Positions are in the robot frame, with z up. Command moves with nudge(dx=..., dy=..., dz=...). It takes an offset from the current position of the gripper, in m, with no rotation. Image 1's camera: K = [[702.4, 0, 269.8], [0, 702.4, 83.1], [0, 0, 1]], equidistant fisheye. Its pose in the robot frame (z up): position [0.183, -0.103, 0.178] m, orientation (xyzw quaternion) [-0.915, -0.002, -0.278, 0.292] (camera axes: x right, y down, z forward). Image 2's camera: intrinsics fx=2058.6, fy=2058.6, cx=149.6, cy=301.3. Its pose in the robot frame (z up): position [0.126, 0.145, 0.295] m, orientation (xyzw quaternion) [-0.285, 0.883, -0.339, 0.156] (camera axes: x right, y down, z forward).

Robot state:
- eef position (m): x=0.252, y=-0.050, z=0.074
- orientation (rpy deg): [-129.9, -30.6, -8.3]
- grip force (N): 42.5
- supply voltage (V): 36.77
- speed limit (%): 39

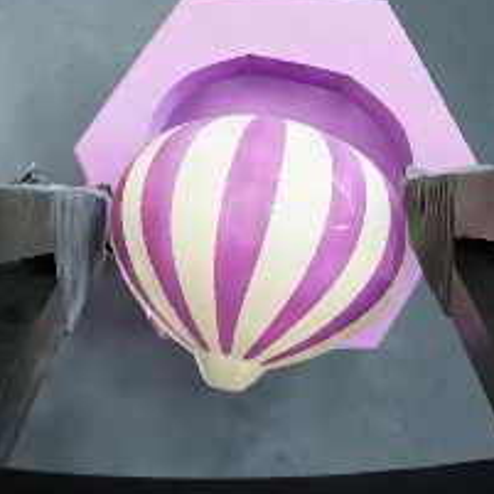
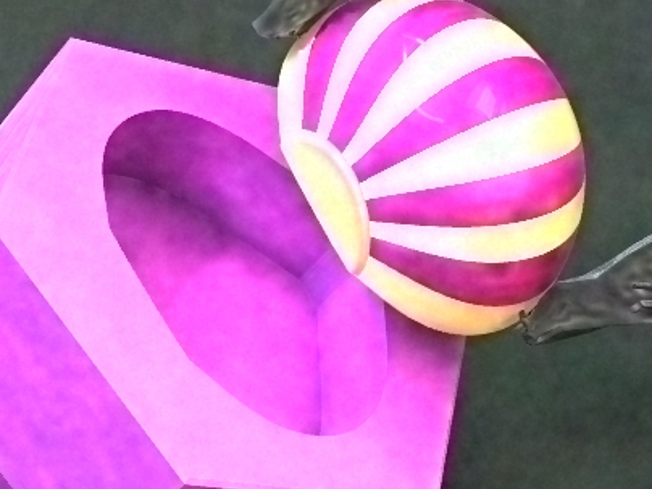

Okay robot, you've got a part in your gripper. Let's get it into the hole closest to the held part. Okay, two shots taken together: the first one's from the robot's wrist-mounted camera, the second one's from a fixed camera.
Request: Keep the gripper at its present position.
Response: nudge(dx=0.000, dy=0.000, dz=0.000)
